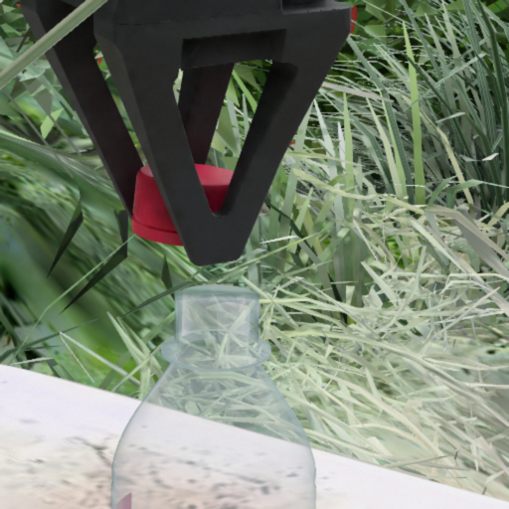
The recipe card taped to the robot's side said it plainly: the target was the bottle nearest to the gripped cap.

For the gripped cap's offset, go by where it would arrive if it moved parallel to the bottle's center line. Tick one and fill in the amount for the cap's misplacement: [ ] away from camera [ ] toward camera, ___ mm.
Toward camera, 2 mm
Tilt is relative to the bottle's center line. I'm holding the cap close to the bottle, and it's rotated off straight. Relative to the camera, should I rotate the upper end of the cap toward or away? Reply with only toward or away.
toward
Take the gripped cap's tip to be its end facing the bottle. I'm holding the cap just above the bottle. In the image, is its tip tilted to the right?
No
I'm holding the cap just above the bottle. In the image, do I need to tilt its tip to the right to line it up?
Yes
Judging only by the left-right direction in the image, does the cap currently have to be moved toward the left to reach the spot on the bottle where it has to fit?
No
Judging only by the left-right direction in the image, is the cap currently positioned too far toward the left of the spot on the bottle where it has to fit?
Yes
